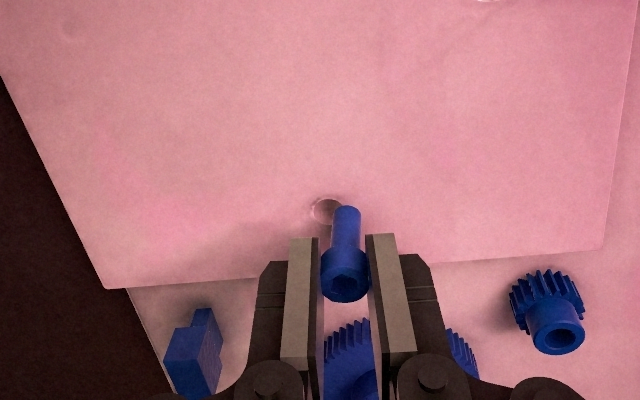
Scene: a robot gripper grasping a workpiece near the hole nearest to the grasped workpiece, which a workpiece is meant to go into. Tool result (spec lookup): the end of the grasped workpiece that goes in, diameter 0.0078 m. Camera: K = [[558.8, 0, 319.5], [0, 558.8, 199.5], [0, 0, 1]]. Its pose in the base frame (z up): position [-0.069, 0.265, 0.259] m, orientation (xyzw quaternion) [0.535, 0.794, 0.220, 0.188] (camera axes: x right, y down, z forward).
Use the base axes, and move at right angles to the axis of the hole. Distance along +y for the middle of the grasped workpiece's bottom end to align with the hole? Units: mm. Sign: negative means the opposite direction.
-5
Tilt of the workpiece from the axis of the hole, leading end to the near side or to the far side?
Near side
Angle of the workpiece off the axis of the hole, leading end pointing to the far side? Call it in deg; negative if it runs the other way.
-3.4
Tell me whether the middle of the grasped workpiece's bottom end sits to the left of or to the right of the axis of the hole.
Right
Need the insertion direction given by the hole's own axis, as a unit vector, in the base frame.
[0.00, 0.00, -1.00]
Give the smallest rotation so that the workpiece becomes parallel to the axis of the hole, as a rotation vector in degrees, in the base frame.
[1, -3, 0]
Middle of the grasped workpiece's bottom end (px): [347, 215]
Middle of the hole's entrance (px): [328, 212]
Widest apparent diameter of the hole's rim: 30 px
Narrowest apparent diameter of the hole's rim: 25 px
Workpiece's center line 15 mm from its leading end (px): [345, 252]
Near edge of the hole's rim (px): [329, 199]
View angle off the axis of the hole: 34.8 deg
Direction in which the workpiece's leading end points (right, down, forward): [0.07, -0.60, 0.80]
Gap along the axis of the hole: 1 mm
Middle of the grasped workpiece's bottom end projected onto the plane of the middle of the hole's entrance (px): [347, 212]
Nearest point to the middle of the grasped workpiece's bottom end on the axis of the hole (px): [328, 215]
